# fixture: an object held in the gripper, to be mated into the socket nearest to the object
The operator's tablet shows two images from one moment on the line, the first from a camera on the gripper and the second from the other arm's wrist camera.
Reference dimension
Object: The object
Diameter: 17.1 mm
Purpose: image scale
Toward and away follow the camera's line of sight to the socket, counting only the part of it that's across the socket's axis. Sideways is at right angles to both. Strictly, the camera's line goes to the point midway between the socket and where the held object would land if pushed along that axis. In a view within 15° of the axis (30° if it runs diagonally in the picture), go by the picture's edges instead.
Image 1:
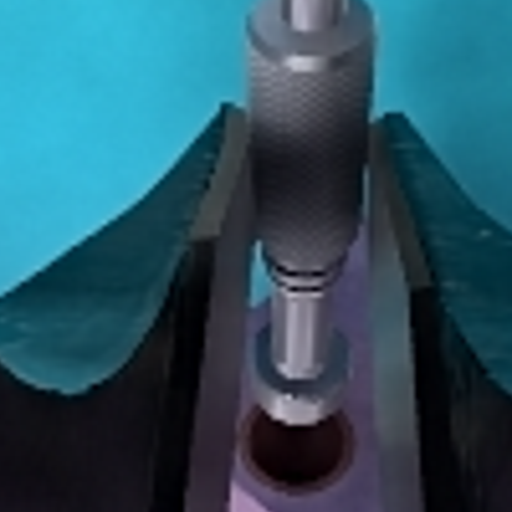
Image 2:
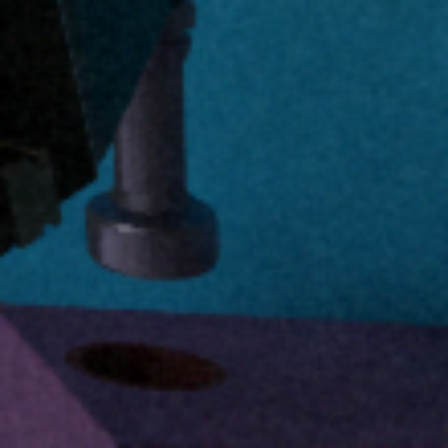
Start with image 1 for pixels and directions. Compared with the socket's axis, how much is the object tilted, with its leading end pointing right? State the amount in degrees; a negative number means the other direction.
+1
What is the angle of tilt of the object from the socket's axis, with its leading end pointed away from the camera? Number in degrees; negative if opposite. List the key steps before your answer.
If it were straight, the object would be seen about 38° from end-on
It's seen about 30° from end-on
Its rear end leans 38 - 30 = 8° towards the camera, so its leading end points away from the camera
Answer: +8
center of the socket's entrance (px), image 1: (296, 441)
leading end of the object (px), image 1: (300, 380)
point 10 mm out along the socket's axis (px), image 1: (298, 406)
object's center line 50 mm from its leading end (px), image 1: (306, 195)
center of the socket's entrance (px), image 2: (147, 366)
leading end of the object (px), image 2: (154, 259)
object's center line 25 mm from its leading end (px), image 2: (147, 99)
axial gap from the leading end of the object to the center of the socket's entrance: 17.4 mm
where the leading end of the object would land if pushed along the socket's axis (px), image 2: (146, 366)
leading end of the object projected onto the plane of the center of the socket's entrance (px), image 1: (296, 442)
